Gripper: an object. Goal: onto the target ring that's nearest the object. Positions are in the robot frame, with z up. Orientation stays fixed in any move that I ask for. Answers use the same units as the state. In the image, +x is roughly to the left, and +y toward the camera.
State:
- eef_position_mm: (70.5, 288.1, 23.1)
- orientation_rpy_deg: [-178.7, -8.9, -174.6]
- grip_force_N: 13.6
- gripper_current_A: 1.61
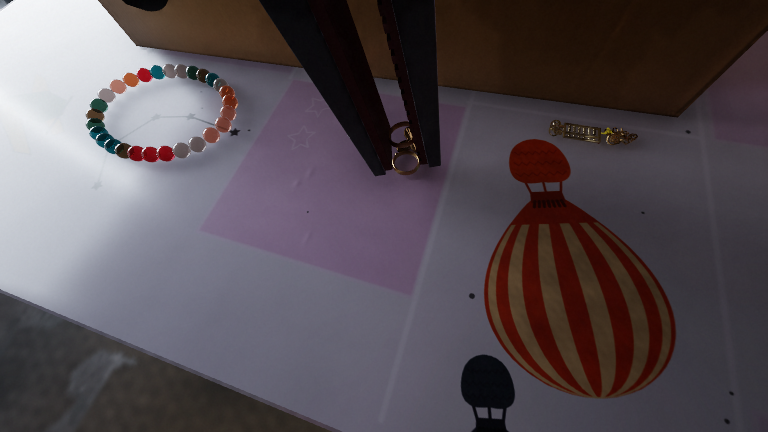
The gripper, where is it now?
(70.5, 288.1, 23.1)

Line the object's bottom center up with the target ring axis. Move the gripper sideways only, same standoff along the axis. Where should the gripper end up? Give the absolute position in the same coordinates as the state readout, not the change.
(70.7, 288.2, 23.1)

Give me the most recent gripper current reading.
1.61 A

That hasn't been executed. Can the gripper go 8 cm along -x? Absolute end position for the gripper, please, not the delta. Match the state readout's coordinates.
(-9.5, 288.1, 23.1)
